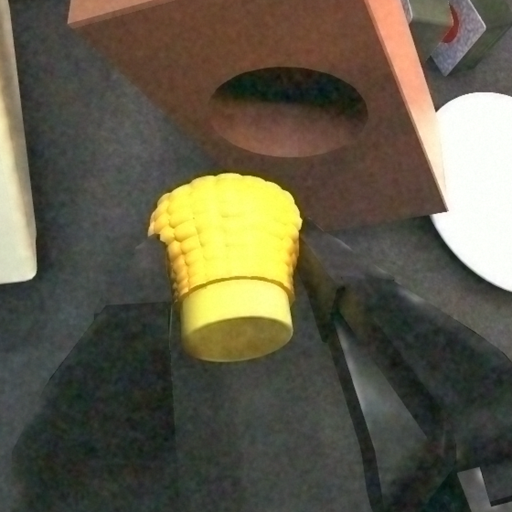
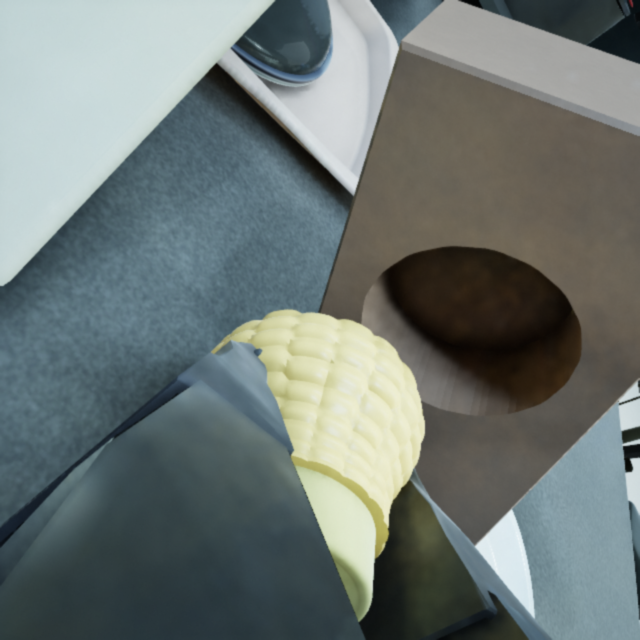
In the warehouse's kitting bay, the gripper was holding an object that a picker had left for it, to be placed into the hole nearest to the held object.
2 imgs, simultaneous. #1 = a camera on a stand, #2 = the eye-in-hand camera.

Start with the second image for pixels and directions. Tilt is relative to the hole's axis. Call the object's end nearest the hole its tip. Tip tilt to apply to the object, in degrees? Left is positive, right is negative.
-12°
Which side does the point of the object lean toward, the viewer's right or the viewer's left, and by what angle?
The viewer's left, 12°
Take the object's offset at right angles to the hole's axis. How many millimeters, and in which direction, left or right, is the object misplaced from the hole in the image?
22.3 mm, left
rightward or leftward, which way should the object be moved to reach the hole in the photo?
rightward
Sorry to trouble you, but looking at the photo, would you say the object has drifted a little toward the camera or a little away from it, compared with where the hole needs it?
away
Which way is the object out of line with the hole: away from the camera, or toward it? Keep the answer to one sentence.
It is out of line away from the camera.
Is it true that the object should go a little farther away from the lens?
No
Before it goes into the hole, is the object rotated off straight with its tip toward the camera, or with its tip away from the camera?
It's rotated with its tip away from the camera.
